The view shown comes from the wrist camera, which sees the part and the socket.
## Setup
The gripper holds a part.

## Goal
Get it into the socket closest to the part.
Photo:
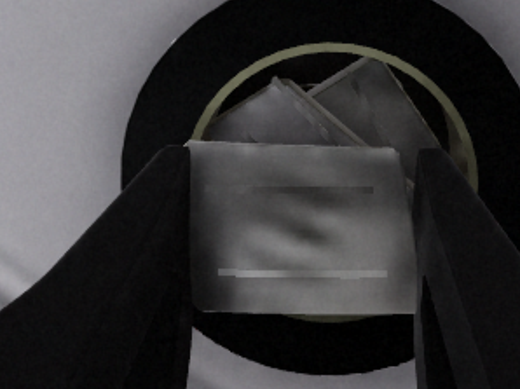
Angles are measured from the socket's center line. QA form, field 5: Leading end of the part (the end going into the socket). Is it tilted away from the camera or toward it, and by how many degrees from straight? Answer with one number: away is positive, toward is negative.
13.4°
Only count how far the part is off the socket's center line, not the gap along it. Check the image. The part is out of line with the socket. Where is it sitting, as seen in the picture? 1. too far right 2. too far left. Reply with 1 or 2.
2
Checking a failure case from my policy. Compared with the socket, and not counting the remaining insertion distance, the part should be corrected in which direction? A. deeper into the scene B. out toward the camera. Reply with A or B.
B
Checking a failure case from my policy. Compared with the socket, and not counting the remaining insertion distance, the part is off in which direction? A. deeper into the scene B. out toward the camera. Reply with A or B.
A
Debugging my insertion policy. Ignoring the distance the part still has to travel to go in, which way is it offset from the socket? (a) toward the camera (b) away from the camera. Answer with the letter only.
b
